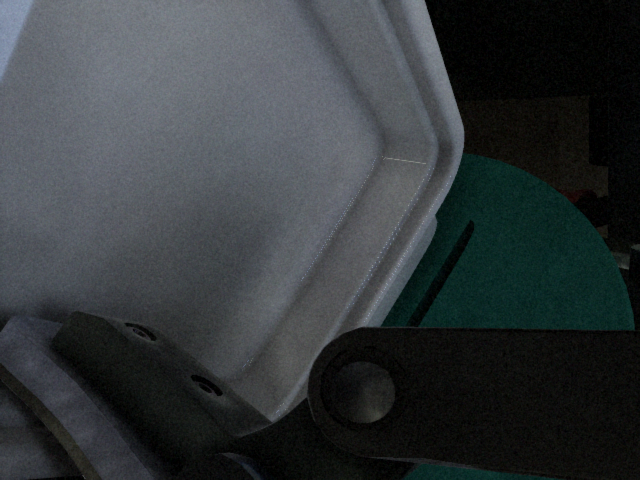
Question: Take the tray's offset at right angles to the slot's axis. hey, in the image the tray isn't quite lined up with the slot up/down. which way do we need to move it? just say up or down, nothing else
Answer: down
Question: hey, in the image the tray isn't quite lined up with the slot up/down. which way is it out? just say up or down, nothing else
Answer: up
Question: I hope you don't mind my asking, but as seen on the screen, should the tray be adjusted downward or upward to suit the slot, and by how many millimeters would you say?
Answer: Downward, 3 mm
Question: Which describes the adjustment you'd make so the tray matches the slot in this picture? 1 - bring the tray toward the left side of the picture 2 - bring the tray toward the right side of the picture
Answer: 2
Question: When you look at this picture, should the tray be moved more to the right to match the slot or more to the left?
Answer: right
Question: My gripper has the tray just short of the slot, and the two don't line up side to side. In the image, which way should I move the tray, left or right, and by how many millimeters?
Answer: Right, 4 mm
